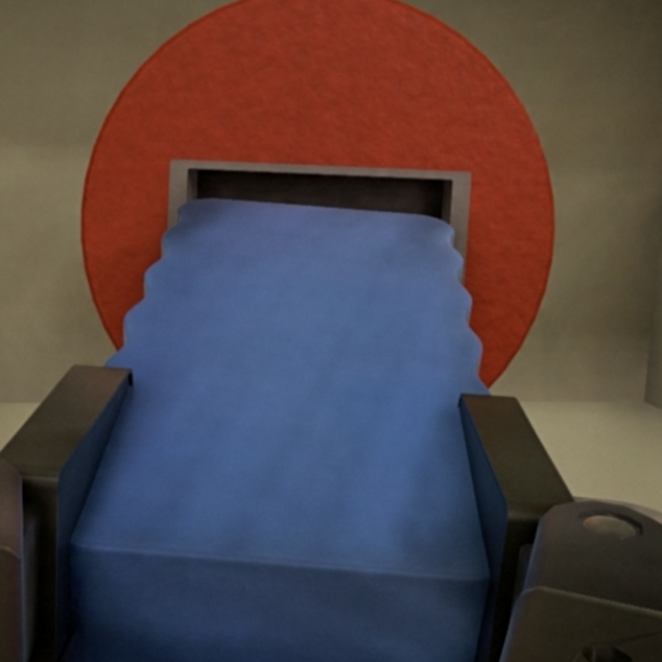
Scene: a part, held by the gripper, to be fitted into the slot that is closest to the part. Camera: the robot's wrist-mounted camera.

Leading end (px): (311, 257)
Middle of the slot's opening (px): (316, 233)
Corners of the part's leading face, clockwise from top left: (199, 195), (432, 213), (418, 317), (197, 299)
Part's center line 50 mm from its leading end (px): (297, 382)
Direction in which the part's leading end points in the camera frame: [0.05, -0.46, 0.89]
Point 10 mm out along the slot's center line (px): (315, 237)
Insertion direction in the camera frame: [0.02, -0.17, 0.99]
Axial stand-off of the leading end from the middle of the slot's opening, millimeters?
Can't tell exactly from nearly end-on: about 1 to 23 mm. A look from the side would help.
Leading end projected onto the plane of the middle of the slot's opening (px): (312, 254)
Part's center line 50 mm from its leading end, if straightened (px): (305, 287)
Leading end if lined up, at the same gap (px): (315, 236)
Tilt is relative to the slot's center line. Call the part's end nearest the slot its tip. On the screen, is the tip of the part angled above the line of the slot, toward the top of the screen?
Yes
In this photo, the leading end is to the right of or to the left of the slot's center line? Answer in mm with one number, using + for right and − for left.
-0.9
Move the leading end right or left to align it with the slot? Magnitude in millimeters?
Right, 0.9 mm
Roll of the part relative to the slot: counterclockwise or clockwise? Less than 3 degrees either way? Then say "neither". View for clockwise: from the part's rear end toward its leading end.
neither
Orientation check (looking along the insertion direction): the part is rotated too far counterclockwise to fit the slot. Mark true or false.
False
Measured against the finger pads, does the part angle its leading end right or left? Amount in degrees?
Right, 1 degree
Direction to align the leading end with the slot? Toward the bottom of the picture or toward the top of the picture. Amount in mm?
Up, 4.1 mm
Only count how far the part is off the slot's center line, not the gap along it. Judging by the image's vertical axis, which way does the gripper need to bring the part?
Up
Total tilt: 18 degrees
